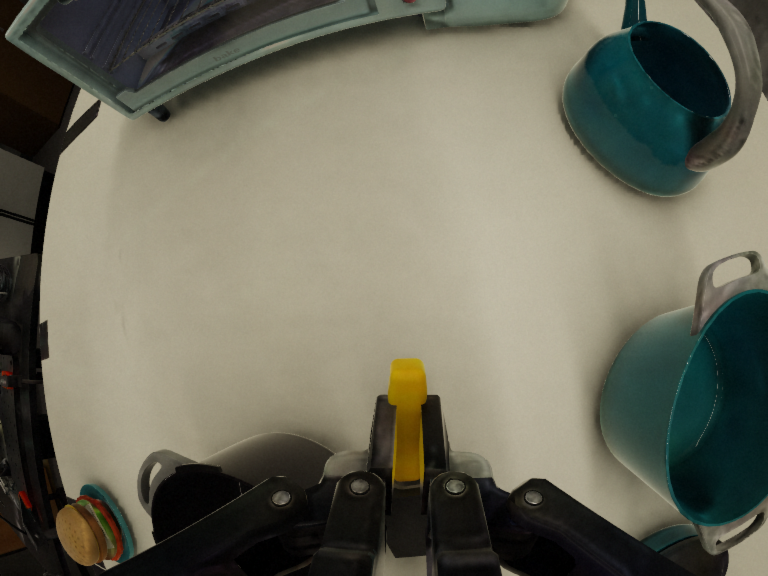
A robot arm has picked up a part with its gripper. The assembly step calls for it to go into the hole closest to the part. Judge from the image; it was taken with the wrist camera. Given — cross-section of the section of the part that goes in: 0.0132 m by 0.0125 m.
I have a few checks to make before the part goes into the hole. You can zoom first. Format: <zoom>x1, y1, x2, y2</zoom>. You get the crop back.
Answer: <zoom>300, 350, 460, 510</zoom>
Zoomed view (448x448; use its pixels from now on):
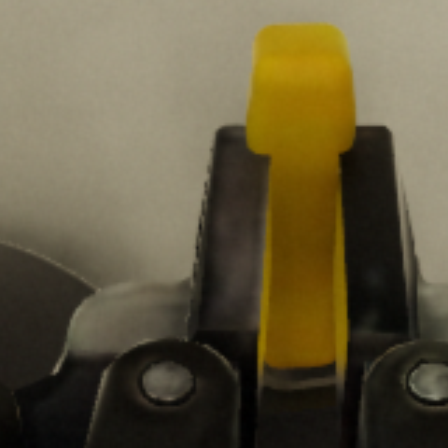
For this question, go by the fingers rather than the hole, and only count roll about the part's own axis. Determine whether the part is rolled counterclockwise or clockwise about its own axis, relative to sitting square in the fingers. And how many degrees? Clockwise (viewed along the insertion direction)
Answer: counterclockwise, 2°
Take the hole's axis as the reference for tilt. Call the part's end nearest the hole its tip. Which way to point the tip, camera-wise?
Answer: Toward the camera.
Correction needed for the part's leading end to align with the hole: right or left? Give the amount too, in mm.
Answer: right, 2.9 mm
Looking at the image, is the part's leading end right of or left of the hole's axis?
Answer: left
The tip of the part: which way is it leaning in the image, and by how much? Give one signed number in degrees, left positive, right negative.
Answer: 13°
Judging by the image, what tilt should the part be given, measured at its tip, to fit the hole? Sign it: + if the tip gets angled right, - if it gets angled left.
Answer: 13°
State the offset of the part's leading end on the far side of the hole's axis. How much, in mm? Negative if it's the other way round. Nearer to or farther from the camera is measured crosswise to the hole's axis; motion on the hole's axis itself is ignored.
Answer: -1.2
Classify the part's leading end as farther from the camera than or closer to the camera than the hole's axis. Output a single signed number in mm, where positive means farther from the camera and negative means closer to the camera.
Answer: -1.2
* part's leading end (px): (298, 347)
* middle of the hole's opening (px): (317, 342)
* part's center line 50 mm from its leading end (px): (300, 68)
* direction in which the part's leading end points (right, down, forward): [0.03, 0.95, 0.32]
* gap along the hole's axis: 1.6 mm
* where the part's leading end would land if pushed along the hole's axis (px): (300, 354)
